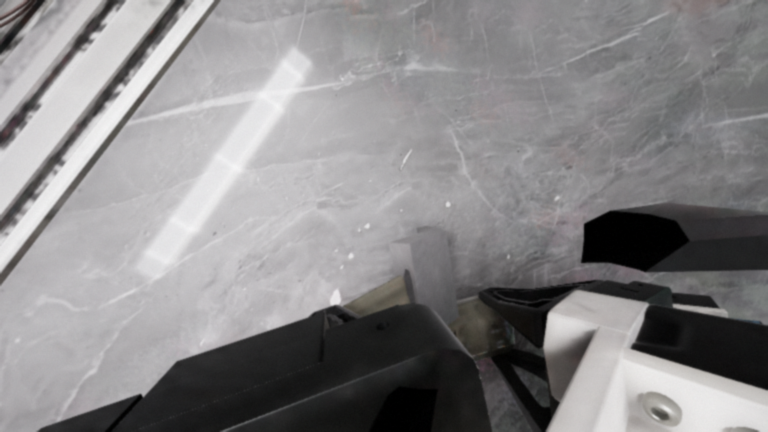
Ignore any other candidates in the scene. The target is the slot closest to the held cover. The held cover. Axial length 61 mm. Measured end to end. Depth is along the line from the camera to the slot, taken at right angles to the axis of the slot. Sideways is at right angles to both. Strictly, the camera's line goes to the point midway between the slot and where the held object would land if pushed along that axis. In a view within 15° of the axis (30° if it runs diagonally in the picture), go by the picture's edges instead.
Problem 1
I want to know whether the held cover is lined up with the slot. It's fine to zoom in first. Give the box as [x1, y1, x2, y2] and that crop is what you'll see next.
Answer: [340, 240, 440, 340]
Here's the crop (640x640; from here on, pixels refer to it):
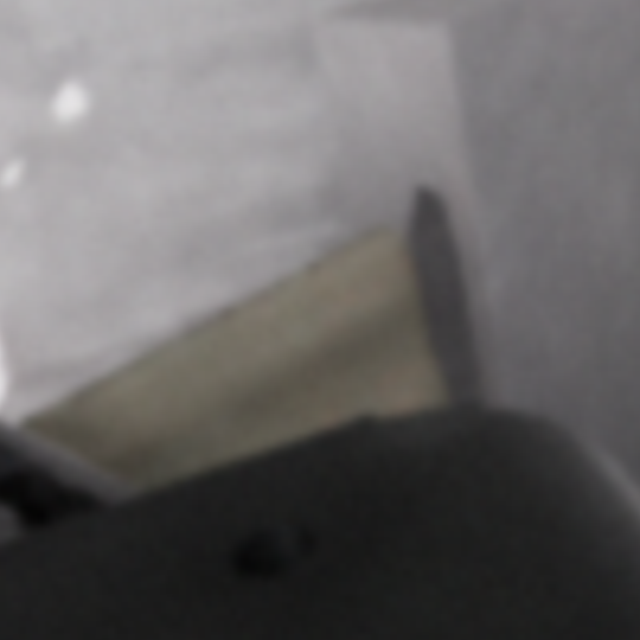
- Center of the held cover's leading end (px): (436, 331)
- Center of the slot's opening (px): (448, 325)
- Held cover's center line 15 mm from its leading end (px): (313, 405)
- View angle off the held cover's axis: 62°
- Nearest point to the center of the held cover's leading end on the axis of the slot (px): (438, 331)
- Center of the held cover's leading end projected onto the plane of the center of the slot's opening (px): (446, 326)
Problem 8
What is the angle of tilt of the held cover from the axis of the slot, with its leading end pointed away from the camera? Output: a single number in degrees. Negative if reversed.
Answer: -10
